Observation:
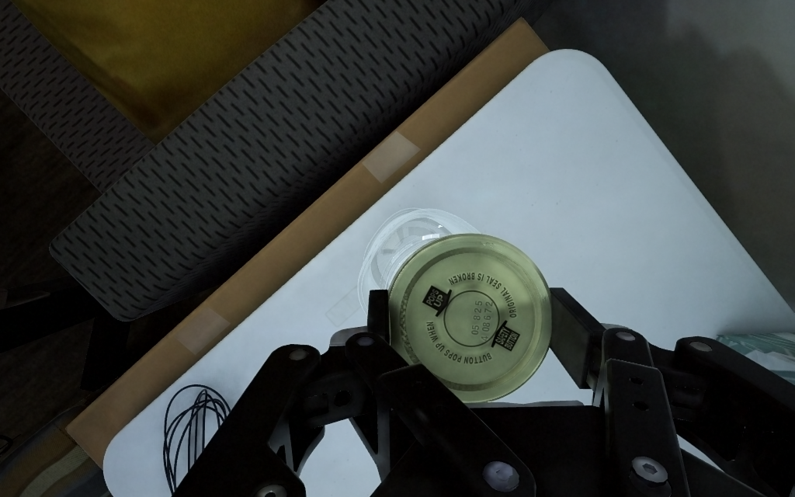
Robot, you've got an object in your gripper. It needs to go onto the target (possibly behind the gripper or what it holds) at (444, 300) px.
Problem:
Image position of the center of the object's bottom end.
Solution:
(465, 314)

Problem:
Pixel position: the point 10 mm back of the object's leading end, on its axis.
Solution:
(470, 318)

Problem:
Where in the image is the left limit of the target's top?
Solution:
(384, 300)

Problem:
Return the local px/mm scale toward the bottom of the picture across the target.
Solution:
2.0

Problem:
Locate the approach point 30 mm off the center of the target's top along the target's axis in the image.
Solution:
(455, 316)

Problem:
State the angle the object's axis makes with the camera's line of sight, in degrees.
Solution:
15

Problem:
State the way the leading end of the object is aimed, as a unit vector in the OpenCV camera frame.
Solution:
[-0.05, 0.00, 1.00]

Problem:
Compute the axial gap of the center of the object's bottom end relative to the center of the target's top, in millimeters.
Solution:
35

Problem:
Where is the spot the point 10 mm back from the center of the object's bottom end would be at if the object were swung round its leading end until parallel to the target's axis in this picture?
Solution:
(470, 321)

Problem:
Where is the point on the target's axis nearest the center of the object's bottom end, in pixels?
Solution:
(457, 319)

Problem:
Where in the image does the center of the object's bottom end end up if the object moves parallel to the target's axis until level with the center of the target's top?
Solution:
(450, 296)

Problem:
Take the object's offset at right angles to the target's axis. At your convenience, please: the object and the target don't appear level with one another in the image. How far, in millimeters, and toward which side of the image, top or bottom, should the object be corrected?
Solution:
Toward the bottom, 2 mm

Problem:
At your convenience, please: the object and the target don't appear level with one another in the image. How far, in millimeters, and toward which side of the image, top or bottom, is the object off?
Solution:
Toward the top, 2 mm

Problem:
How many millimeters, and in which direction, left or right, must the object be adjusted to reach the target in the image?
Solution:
3 mm, left

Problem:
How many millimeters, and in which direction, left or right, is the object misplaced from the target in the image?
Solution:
3 mm, right

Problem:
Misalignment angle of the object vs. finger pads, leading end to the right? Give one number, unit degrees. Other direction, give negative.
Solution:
-1

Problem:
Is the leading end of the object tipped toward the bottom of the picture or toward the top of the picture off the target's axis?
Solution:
Down

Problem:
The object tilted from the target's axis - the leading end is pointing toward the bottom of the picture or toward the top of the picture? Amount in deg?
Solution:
5° down

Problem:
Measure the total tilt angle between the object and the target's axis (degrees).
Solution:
5
